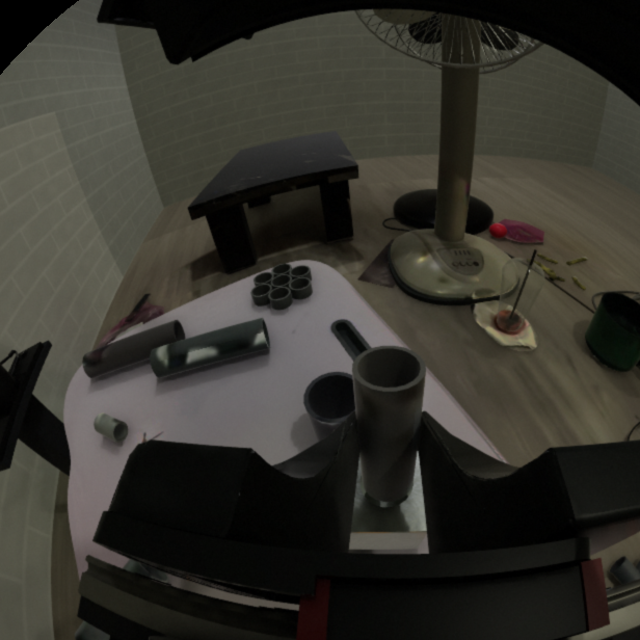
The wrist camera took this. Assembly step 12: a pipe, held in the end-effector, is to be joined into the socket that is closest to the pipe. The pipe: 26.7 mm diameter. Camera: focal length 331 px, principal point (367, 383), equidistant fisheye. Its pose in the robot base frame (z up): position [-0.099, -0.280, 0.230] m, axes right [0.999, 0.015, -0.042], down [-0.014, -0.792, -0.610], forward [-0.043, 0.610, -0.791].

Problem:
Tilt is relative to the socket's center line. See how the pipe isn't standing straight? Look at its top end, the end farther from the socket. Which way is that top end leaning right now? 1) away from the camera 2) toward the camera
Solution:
1
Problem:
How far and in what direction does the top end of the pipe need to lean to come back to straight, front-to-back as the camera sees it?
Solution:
11.2° toward the camera
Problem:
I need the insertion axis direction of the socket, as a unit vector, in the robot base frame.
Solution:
[0.00, 0.00, -1.00]
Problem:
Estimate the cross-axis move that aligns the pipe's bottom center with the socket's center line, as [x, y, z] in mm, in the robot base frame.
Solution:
[-0.5, 1.6, 0.0]
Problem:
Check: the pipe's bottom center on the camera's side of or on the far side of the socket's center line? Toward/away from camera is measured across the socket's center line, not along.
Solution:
Camera's side
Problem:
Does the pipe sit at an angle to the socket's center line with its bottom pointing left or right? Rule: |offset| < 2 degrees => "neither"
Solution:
neither
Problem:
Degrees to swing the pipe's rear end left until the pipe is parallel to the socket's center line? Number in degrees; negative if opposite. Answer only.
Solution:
-0.4
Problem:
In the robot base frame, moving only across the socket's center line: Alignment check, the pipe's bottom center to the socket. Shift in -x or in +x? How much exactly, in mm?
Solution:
-x, 0.5 mm
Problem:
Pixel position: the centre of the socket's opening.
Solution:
(386, 482)
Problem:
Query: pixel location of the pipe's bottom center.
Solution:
(387, 479)
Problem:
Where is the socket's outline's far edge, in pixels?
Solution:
(387, 457)
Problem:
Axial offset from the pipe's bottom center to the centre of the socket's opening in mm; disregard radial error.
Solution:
7.5 mm
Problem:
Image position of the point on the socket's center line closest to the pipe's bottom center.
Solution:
(386, 477)
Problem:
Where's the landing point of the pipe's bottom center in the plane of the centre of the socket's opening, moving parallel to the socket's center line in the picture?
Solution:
(387, 484)
